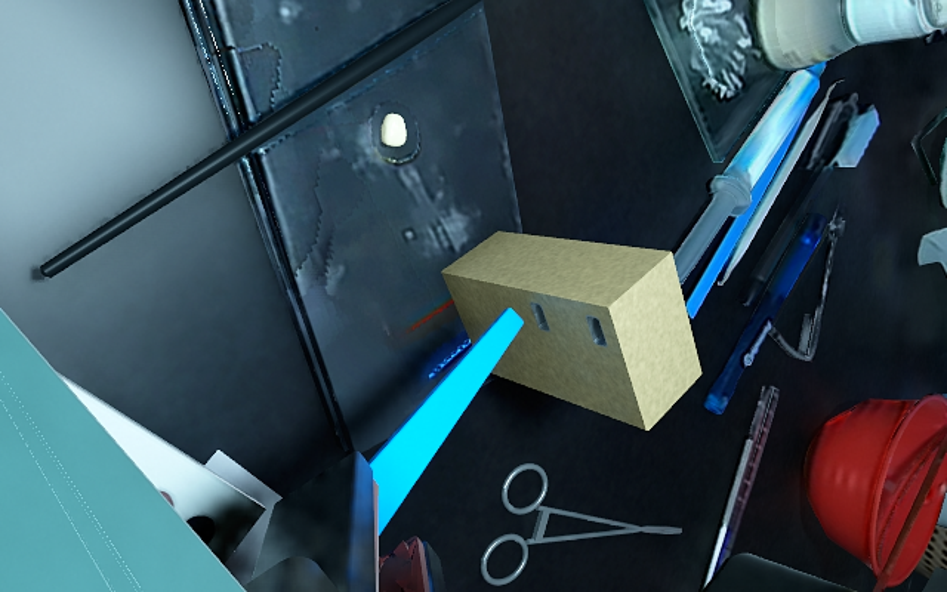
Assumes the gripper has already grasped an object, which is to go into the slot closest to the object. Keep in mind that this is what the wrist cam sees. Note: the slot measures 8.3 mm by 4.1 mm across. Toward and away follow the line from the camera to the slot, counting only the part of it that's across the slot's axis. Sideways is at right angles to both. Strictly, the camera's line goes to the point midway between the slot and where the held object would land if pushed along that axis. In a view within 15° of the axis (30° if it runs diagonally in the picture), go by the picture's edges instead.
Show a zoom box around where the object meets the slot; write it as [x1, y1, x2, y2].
[400, 220, 560, 380]
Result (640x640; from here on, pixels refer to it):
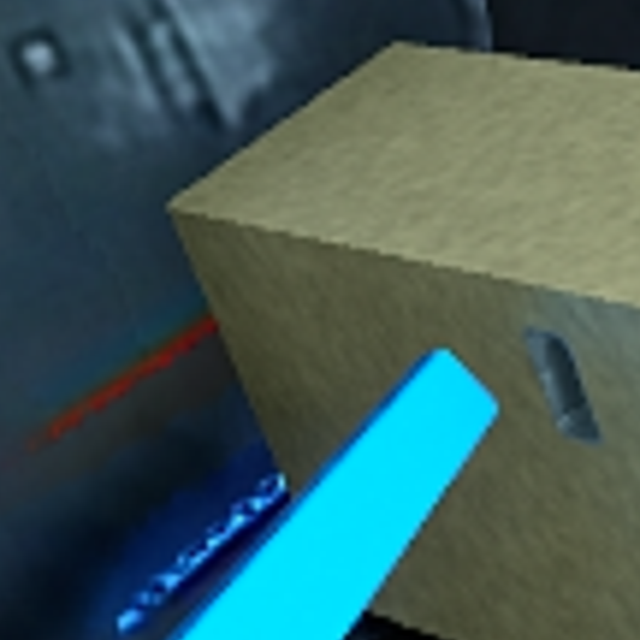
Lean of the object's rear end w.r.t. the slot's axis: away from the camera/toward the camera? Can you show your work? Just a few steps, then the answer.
If it were straight, the object would be seen about 60° from end-on
It's seen about 44° from end-on
Its rear end leans 60 - 44 = 16° toward the camera, so its leading end points away from the camera
Final answer: Toward
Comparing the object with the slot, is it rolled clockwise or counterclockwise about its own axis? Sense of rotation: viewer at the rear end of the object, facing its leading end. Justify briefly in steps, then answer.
Across its leading end, its midline runs from x=439, y=341 to x=489, y=414
Matched to the slot, that would run from x=450, y=339 to x=478, y=416
So it's rolled about 17° counterclockwise
Final answer: Counterclockwise
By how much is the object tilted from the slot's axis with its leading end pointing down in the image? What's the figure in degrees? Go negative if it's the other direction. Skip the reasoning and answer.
-9
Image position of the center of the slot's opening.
x=563, y=387
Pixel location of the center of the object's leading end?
x=464, y=378
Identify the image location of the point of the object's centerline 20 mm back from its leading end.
x=321, y=560
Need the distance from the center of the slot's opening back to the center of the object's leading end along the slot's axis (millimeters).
6.4 mm
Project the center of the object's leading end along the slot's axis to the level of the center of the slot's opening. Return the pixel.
x=529, y=325
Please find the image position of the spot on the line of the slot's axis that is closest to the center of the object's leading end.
x=498, y=440
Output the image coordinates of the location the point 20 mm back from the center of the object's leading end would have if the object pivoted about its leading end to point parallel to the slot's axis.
x=245, y=553
